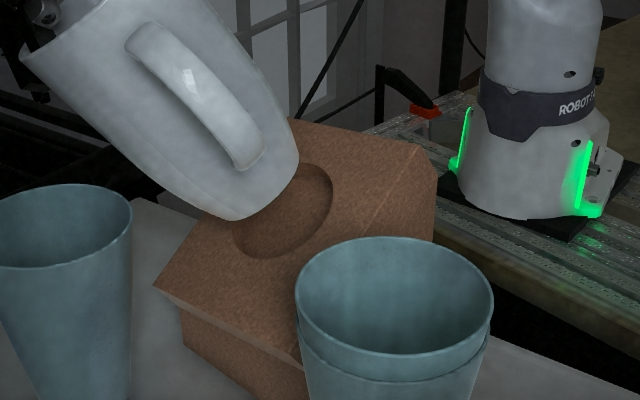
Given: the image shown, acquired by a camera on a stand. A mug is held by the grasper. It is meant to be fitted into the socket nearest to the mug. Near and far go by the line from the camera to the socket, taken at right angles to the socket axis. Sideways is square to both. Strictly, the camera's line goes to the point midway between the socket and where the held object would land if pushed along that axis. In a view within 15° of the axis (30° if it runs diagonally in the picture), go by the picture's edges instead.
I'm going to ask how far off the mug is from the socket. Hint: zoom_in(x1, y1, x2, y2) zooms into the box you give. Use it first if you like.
zoom_in(50, 0, 440, 390)
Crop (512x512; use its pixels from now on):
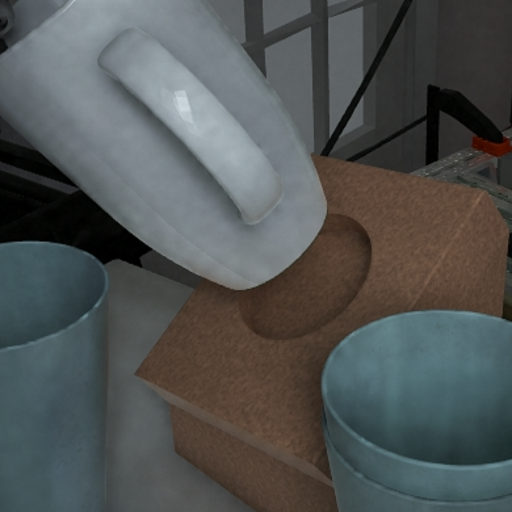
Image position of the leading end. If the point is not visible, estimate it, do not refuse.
(275, 241)
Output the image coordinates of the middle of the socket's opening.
(303, 274)
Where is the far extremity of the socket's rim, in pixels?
(271, 238)
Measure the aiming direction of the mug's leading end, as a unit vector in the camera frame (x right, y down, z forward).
[0.57, 0.66, 0.50]
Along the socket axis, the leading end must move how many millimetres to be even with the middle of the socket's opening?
17.5 mm
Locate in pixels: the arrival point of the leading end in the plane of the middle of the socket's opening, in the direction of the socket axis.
(294, 262)
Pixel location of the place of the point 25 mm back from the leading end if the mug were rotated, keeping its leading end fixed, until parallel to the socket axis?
(246, 208)
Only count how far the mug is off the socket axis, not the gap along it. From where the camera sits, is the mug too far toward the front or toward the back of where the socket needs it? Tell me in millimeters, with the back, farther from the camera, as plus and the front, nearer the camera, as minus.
+11.0 mm
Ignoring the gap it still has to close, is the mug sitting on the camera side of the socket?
No
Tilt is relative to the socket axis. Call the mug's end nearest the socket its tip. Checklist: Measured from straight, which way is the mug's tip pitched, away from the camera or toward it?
The tip is pitched 13° toward the camera.
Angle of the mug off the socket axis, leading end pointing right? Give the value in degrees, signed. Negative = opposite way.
+1
